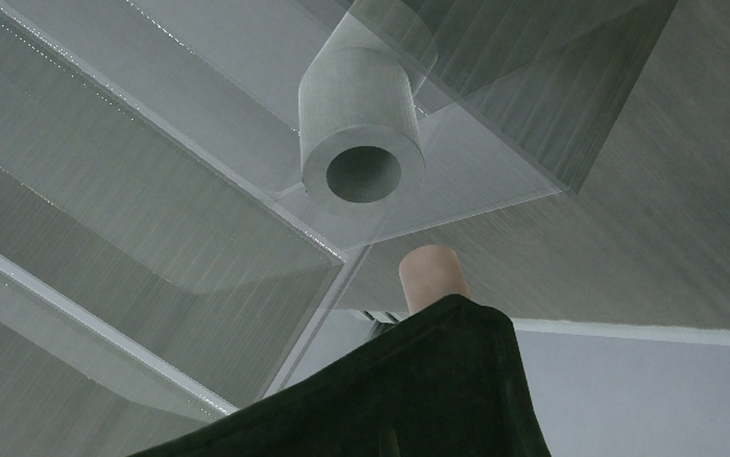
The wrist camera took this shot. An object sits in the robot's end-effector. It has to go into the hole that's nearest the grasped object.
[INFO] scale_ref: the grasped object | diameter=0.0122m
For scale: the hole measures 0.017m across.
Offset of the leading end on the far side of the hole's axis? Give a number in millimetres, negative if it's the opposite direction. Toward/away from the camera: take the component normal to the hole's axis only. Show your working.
Leading end at (428, 265), hole at (363, 175)
Gap along the axis ≈ 28.6 mm
Pushed straight in, it lands at (411, 173)
Its miss has a component of 4.7 px away from the camera
Scale that way ≈ 3.35 px/mm
Offset = 4.7 / 3.35 = 1.4 mm
Answer: +1.4

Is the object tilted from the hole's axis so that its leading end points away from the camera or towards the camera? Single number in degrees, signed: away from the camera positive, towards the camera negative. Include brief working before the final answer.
Leading end at (428, 265)
10 mm back along its center line: (439, 303)
If it were straight, that would be at (434, 302)
The difference has a component of 1.8 px away from the camera
At about 3.33 px/mm, that's 1.8 / 3.33 = 0.5 mm
Its back end leans asin(0.5 / 10) = 3° that way, so its leading end points towards the camera
Answer: -3
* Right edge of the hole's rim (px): (401, 169)
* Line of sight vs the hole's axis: 41°
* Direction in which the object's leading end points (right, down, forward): [-0.19, -0.72, 0.67]
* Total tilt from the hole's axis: 6°
